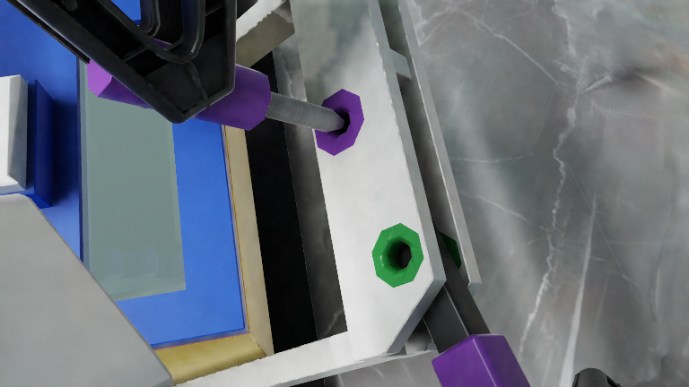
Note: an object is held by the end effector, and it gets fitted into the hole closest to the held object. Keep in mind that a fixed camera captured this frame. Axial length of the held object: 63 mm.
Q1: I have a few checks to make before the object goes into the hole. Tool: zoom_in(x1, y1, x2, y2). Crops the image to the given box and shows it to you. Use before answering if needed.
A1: zoom_in(230, 60, 380, 210)
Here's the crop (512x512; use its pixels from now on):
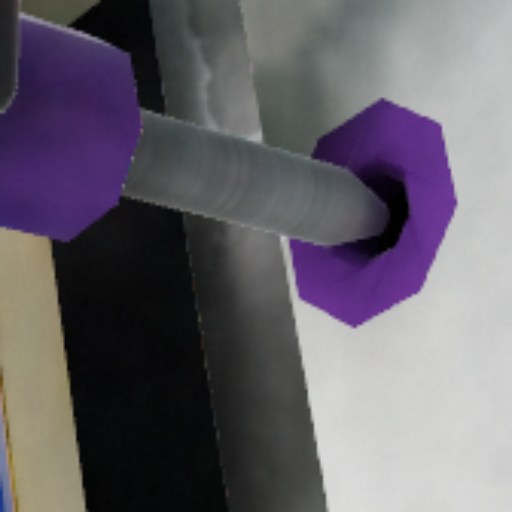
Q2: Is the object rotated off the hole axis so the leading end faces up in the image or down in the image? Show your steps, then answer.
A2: Leading end at (379, 219)
30 mm back along its center line: (58, 132)
If it were straight, that would be at (76, 105)
The difference has a component of 31.6 px down in the image
At about 15.31 px/mm, that's 31.6 / 15.31 = 2.1 mm
Its rear end leans asin(2.1 / 30) = 4° that way, so its leading end points up in the image
Answer: Up
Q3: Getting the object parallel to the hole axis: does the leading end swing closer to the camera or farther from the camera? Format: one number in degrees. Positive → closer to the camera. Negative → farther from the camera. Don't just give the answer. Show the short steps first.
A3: Leading end at (379, 219)
30 mm back along its center line: (58, 132)
If it were straight, that would be at (76, 105)
The difference has a component of 8.7 px farther from the camera
At about 9.03 px/mm, that's 8.7 / 9.03 = 1.0 mm
Its rear end leans asin(1.0 / 30) = 2° that way, so its leading end points closer to the camera
Answer: -2
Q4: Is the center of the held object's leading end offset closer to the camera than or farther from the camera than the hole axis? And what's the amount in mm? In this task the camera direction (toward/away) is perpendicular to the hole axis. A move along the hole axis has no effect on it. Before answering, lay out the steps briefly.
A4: Leading end at (379, 219), hole at (368, 212)
Gap along the axis ≈ 1.1 mm
Pushed straight in, it lands at (389, 222)
Its miss has a component of 23.3 px closer to the camera
Scale that way ≈ 9.1 px/mm
Offset = 23.3 / 9.1 = 2.6 mm
Answer: Closer, 2.6 mm
